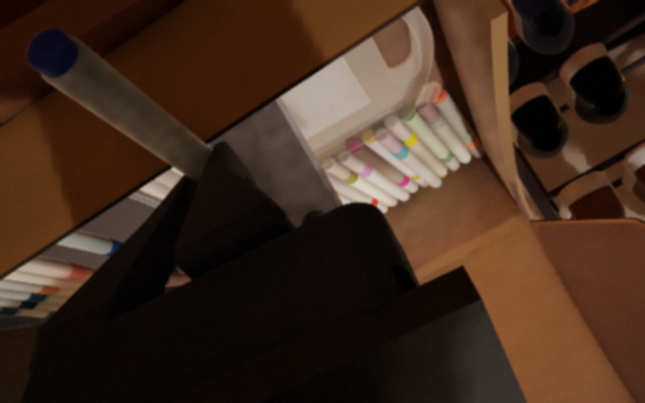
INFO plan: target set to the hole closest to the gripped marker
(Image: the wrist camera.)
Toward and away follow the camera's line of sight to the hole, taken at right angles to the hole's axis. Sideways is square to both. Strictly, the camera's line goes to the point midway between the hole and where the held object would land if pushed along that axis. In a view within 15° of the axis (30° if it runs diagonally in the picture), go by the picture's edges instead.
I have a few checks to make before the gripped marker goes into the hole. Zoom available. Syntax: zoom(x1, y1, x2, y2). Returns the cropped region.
zoom(210, 160, 340, 290)
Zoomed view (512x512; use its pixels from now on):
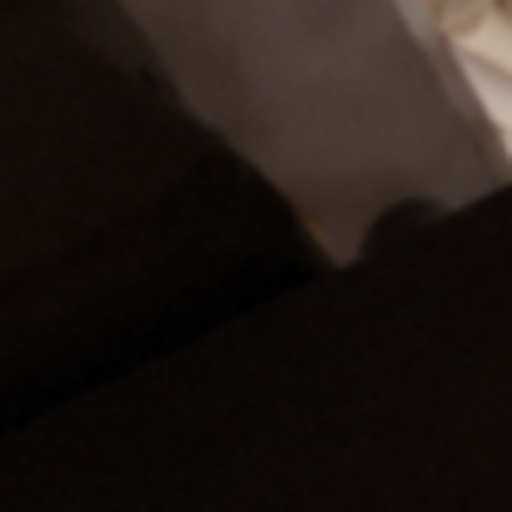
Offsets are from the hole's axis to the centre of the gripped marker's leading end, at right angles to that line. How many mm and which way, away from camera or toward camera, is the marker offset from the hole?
4.6 mm away from the camera.
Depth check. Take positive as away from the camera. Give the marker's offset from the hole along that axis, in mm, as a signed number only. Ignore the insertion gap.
+4.6
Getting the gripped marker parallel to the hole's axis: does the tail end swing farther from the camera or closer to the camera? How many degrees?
Unclear from this view: probably between 15 deg closer and 16 deg farther. A closer look or another angle would help.
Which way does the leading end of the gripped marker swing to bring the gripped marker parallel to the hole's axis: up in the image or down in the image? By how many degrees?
Hard to tell from this view: somewhere between 25 deg up and 6 deg down. I'd look again from closer, or from another side.
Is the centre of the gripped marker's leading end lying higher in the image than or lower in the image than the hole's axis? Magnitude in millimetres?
5.9 mm lower
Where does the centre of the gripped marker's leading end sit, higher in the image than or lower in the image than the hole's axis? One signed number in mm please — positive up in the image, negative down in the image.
-5.9
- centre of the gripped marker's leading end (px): (283, 254)
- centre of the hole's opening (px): (419, 264)
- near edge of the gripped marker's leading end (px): (321, 275)
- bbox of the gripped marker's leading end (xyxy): [238, 208, 328, 299]
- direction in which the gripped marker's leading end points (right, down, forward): [0.29, 0.31, 0.91]
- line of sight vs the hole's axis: 25 deg
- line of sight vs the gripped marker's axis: 27 deg
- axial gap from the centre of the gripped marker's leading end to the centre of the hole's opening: 20.1 mm
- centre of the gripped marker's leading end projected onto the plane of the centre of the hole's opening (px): (360, 293)
